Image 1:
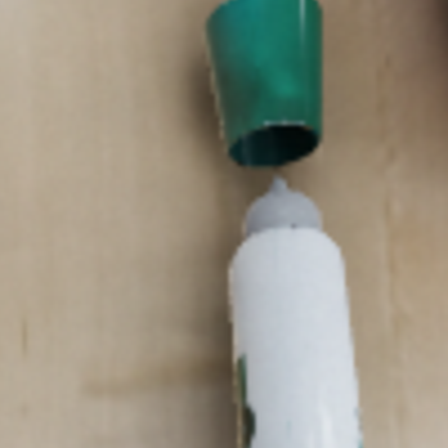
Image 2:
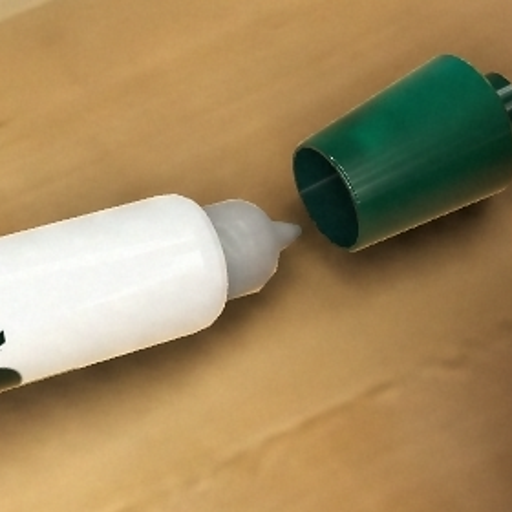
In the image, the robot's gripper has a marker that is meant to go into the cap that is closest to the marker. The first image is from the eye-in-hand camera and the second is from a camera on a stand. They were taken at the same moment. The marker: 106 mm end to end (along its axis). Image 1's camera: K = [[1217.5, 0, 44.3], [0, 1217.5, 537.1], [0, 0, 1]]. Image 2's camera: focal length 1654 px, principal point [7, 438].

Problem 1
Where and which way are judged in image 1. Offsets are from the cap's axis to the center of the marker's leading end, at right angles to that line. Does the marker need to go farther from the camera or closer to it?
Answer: Closer to the camera, by 2 mm.
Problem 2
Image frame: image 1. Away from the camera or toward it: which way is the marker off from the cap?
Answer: away
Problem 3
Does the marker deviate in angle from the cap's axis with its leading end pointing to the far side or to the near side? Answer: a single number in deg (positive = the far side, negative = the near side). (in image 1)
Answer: 13
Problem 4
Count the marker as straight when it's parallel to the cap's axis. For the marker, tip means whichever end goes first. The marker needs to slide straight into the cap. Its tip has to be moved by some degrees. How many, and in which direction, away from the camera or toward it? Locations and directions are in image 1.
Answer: 13 degrees, toward the camera.
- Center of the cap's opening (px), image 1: [273, 146]
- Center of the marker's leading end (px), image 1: [278, 179]
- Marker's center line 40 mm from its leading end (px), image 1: [296, 396]
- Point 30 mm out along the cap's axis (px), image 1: [290, 325]
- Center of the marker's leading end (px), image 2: [299, 229]
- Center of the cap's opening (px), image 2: [325, 198]
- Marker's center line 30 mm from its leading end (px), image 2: [86, 290]
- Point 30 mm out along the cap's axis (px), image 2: [121, 304]
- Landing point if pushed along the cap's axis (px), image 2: [329, 214]
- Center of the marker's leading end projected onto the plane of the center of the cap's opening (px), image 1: [275, 153]
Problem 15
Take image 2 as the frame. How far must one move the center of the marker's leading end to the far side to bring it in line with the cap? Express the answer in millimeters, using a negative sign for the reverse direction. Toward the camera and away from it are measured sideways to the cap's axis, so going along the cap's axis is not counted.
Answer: -1
